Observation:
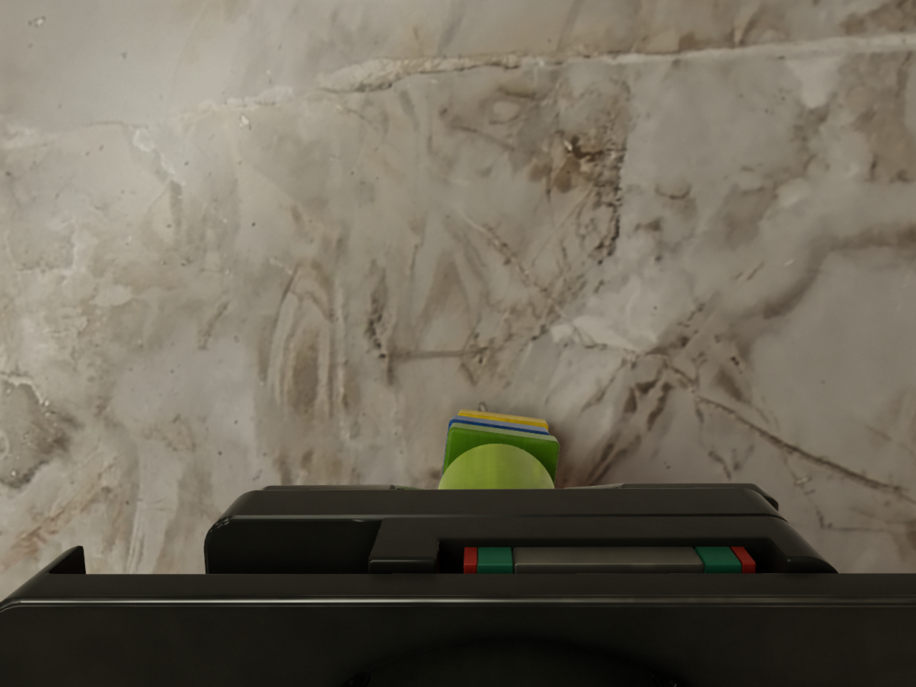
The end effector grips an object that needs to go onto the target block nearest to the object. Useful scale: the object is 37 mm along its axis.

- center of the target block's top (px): (496, 490)
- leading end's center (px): (496, 499)
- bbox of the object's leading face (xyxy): [437, 442, 555, 555]
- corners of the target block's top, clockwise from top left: (448, 426), (559, 440), (546, 554), (434, 539)
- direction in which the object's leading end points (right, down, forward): [0.04, -0.15, 0.99]
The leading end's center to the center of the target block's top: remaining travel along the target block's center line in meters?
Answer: Unclear from nearly end-on: probably 0.0000 to 0.0140 m. A side view would settle it.
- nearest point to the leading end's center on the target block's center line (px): (496, 498)
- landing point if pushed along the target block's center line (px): (496, 491)
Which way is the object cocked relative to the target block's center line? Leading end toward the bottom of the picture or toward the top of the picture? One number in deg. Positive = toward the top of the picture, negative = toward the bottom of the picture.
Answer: 9
